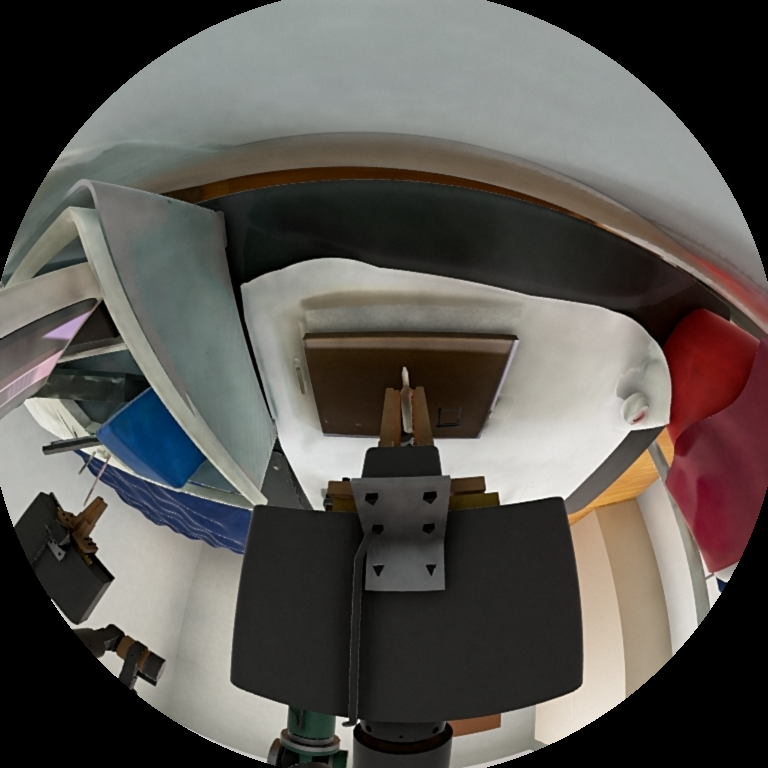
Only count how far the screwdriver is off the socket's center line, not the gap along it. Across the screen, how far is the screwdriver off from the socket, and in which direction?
5.5 mm to the right
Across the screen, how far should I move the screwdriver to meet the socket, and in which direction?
5.5 mm to the left
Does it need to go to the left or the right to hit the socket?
left
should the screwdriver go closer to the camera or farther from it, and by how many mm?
farther from the camera, 6.2 mm
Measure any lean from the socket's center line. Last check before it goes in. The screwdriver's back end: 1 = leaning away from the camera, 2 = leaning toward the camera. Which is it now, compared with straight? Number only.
2
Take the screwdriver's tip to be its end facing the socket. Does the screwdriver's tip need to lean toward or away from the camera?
It needs to lean toward the camera.
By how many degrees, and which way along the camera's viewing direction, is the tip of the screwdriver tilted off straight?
5° away from the camera
